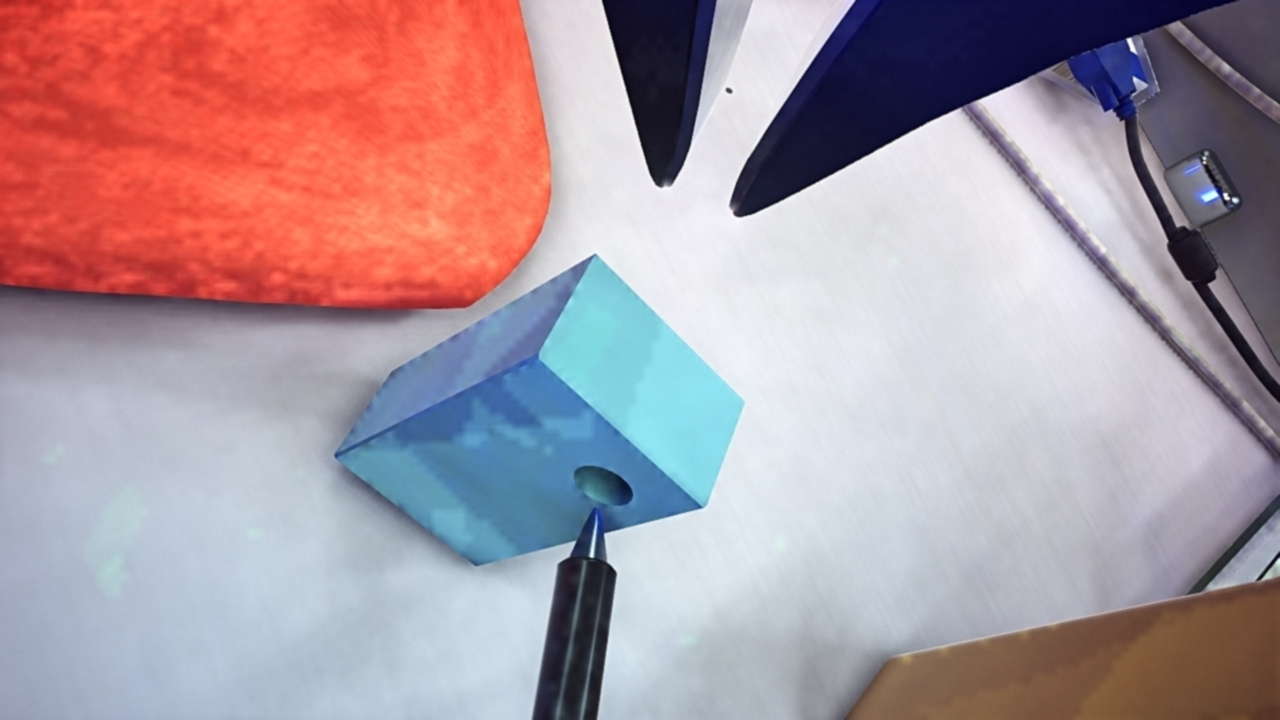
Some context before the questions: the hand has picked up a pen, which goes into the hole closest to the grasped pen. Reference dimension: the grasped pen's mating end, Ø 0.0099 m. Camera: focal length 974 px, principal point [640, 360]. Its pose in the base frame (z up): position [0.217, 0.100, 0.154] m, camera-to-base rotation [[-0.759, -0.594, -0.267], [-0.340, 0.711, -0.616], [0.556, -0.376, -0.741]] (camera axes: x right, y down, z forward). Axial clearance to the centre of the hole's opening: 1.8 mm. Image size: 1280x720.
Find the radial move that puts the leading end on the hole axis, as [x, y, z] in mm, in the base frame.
[2.2, 0.0, 4.1]
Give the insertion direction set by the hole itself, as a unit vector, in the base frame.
[0.00, -1.00, 0.00]
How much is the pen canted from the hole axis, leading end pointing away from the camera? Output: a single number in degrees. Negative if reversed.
-8.1
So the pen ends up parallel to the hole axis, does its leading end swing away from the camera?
Yes
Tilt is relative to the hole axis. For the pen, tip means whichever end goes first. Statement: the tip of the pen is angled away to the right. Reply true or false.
false
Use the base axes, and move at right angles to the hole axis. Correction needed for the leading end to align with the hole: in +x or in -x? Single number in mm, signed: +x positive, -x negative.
2.2
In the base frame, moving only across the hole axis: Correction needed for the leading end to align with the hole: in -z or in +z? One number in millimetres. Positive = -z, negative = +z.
-4.1
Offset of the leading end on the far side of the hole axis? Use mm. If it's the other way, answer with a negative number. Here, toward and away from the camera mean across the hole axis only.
4.7
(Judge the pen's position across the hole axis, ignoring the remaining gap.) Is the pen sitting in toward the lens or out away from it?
out
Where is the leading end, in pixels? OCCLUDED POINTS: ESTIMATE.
[596, 508]
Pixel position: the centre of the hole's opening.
[603, 486]
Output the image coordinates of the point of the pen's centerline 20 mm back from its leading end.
[578, 626]
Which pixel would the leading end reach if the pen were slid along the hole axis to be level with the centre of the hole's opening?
[600, 500]
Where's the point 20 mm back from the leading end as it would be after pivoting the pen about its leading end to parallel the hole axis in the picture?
[549, 611]
